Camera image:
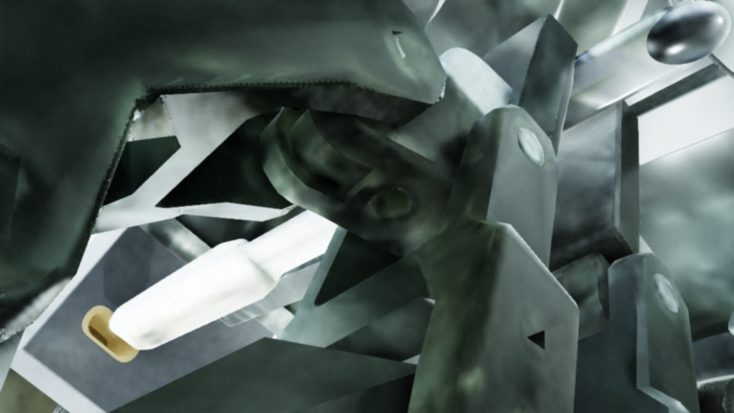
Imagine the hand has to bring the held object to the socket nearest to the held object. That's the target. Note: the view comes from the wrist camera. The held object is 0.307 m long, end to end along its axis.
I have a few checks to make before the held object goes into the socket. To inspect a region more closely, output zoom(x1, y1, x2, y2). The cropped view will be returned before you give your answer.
zoom(30, 203, 240, 413)
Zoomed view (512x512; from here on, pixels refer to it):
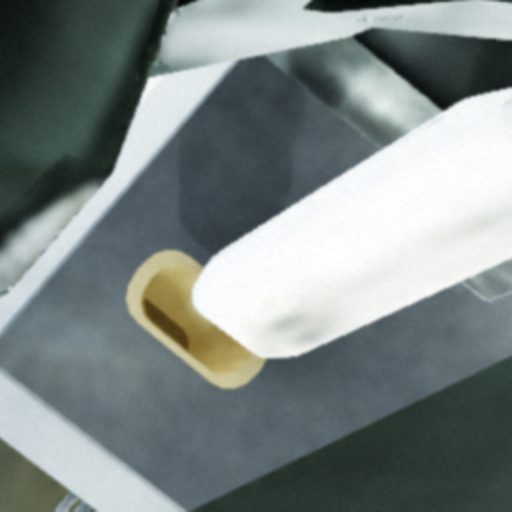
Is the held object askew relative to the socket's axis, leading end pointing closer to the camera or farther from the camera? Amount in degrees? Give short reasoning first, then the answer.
Leading end at (238, 315)
50 mm back along its center line: (378, 238)
If it were straight, that would be at (407, 291)
The difference has a component of 21.0 px closer to the camera
At about 6.81 px/mm, that's 21.0 / 6.81 = 3.1 mm
Its rear end leans asin(3.1 / 50) = 4° that way, so its leading end points farther from the camera
Final answer: 4 degrees farther
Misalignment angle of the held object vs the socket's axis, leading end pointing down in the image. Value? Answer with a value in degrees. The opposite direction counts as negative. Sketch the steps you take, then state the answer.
Leading end at (238, 315)
50 mm back along its center line: (378, 238)
If it were straight, that would be at (407, 291)
The difference has a component of 56.8 px up in the image
At about 7.65 px/mm, that's 56.8 / 7.65 = 7.4 mm
Its rear end leans asin(7.4 / 50) = 9° that way, so its leading end points down in the image
Final answer: 9
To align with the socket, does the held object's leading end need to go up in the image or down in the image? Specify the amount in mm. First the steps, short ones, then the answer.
Leading end at (238, 315), socket at (200, 319)
Gap along the axis ≈ 12.9 mm
Pushed straight in, it lands at (201, 320)
Its miss has a component of 1.2 px down in the image
Scale that way ≈ 6.4 px/mm
Offset = 1.2 / 6.4 = 0.2 mm
Final answer: 0.2 mm up
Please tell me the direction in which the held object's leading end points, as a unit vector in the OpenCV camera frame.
[-0.61, 0.33, 0.72]
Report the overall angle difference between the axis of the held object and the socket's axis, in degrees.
9
